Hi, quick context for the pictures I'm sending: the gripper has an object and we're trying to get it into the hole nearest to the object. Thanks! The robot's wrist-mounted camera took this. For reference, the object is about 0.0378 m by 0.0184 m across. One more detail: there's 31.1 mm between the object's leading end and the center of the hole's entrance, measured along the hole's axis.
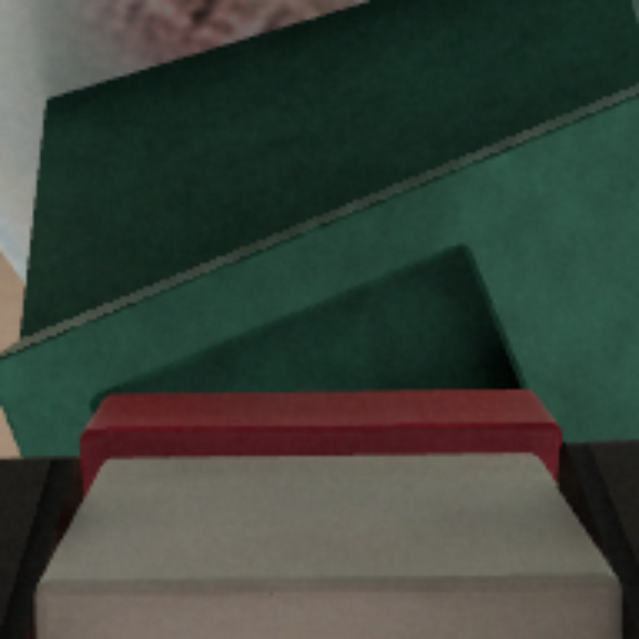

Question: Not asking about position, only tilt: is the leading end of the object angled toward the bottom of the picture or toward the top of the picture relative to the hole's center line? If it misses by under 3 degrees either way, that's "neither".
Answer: neither
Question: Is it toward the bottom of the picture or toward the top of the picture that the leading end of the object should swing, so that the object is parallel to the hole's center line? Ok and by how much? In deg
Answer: down, 1 degree
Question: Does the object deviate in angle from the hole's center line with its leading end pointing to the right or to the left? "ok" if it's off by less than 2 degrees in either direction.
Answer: ok
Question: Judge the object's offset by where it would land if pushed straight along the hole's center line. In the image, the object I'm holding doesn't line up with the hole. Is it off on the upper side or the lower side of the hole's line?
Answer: lower
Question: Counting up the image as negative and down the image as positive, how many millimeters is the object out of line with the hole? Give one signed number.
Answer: +2 mm
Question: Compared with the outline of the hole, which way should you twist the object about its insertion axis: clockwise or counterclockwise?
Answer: Twist it counterclockwise.
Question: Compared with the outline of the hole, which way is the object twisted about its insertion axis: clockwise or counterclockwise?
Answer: It's twisted clockwise.
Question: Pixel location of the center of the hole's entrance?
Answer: (318,422)
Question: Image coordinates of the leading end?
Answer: (320,496)
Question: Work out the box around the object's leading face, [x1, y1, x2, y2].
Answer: [103, 388, 539, 604]
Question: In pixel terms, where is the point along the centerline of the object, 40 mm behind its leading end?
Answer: (324,602)
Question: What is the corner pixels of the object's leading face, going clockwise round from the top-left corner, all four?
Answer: (103,393), (535,388), (539,600), (105,604)
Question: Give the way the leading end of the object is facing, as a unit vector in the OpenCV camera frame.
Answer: [0.02, 0.02, 1.00]
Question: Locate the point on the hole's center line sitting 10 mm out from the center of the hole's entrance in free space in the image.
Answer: (318,436)
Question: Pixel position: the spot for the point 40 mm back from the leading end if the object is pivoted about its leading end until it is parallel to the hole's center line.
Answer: (321,591)
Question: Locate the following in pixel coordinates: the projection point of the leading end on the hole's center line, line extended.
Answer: (319,469)
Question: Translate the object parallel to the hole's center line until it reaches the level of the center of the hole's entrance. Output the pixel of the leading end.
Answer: (319,446)
